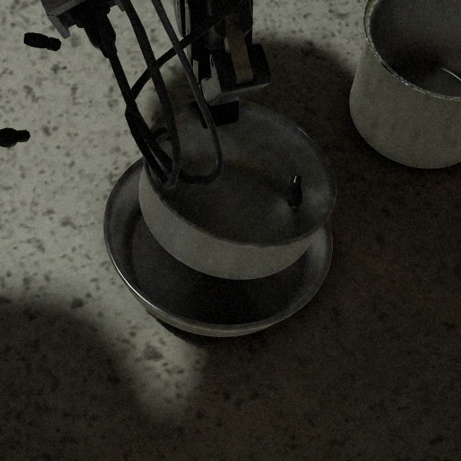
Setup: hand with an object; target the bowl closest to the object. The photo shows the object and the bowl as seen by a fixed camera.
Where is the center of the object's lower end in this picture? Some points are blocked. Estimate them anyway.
(222, 218)
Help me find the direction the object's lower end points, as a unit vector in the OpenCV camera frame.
[-0.25, 0.64, 0.72]
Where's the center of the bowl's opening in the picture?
(219, 230)
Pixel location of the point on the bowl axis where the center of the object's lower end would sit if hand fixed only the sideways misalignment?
(222, 219)
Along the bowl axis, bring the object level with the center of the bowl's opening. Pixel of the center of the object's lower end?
(219, 230)
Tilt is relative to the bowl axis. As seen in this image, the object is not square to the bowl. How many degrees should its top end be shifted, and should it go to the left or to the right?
4.5 degrees, to the left
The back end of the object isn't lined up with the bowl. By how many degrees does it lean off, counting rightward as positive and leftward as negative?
+4.5°
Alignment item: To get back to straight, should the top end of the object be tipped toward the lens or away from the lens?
The top end should be tipped 8.2° toward the lens.
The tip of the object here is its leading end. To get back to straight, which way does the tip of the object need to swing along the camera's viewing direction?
Away from the camera
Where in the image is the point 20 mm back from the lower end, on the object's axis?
(231, 195)
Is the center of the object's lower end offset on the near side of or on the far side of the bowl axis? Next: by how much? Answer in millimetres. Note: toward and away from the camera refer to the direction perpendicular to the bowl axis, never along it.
0.4 mm to the far side
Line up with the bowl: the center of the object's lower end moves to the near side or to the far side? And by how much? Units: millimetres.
0.4 mm to the near side
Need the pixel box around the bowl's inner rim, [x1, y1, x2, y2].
[110, 142, 326, 325]
